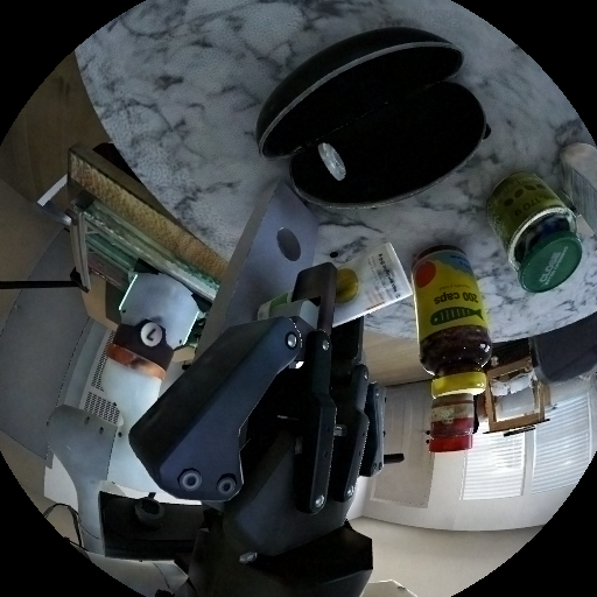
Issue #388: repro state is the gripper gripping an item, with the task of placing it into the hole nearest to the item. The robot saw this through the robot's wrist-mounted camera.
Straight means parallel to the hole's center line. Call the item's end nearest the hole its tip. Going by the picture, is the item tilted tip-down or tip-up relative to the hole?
tip-down
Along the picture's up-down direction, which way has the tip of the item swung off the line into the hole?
Downward
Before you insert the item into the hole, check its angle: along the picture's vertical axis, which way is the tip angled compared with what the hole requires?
Down
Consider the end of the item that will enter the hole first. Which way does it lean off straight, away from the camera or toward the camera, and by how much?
Toward the camera, 7°
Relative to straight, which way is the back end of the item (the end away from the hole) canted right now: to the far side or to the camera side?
Far side
